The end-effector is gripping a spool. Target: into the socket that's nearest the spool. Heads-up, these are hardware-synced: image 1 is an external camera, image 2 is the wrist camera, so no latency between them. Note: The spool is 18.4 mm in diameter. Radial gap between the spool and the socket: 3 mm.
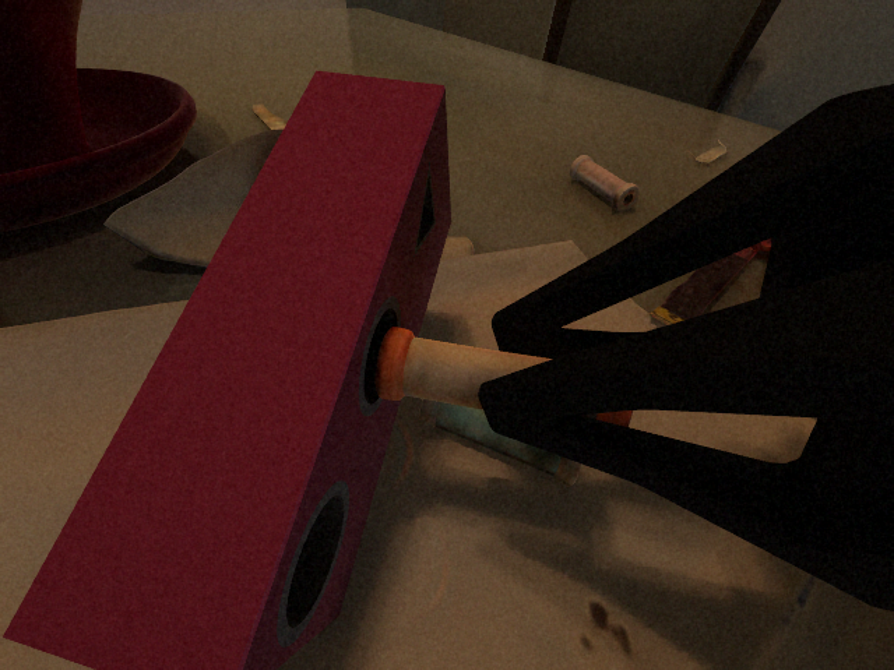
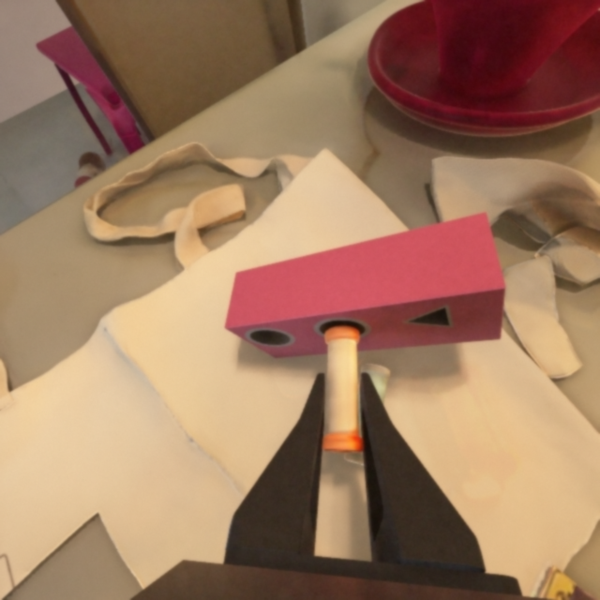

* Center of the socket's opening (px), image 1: [382, 356]
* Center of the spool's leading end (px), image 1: [385, 361]
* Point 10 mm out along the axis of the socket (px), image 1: [420, 364]
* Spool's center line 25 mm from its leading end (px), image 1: [482, 378]
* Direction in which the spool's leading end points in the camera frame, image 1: [-0.98, -0.15, 0.13]
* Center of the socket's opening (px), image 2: [342, 329]
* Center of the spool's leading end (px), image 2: [341, 332]
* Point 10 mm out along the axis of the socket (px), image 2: [341, 347]
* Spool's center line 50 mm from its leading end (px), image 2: [342, 432]
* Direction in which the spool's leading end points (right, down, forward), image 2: [0.06, -0.86, 0.50]
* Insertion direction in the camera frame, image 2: [0.08, -0.88, 0.47]
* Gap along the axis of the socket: 1 mm
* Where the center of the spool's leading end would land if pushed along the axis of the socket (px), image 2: [341, 331]
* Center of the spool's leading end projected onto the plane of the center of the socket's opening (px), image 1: [383, 361]
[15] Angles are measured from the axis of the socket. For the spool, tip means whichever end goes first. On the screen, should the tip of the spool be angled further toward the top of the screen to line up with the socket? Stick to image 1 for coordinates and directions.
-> Yes
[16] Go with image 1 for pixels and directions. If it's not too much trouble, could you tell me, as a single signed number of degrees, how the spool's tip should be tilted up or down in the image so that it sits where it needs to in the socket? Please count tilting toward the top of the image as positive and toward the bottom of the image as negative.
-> +2.4°
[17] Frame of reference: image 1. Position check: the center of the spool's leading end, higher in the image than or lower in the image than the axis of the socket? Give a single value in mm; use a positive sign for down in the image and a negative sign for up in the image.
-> 1
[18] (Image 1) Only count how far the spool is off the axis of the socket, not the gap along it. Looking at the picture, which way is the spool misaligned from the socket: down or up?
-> Down
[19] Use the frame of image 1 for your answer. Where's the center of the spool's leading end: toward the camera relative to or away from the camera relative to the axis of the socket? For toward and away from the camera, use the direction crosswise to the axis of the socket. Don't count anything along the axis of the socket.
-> Away
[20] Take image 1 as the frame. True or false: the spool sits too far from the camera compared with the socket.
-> True
